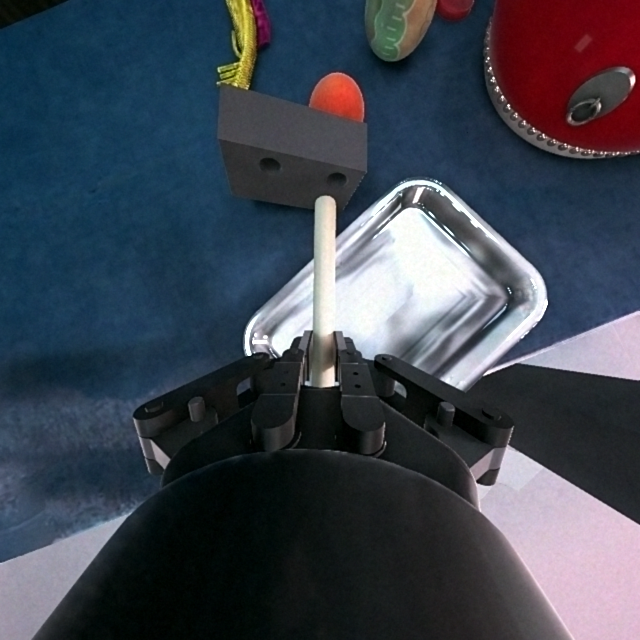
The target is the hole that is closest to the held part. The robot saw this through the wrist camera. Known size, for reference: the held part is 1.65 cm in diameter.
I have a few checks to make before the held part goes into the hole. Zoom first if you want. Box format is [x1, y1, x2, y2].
[260, 90, 430, 260]
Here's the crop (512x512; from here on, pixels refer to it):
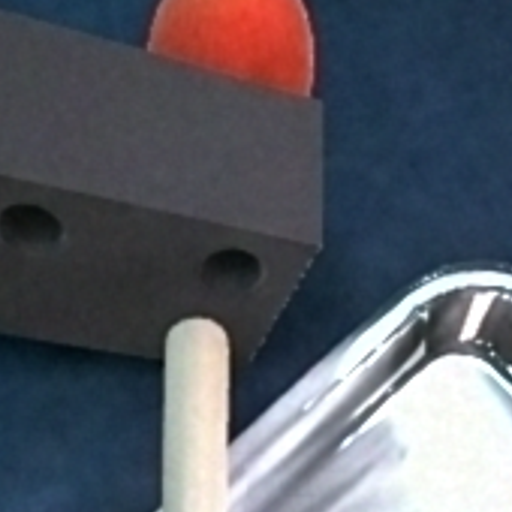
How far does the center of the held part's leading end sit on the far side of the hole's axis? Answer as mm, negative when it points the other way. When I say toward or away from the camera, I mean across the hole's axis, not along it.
-7.8
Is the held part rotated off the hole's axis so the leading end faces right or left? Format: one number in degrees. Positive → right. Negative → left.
0
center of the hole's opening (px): [230, 272]
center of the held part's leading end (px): [196, 332]
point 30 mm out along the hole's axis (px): [228, 374]
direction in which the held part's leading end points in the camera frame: [0.02, -0.99, 0.10]
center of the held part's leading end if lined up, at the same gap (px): [229, 350]
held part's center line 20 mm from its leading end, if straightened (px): [195, 404]
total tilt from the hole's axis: 1 deg
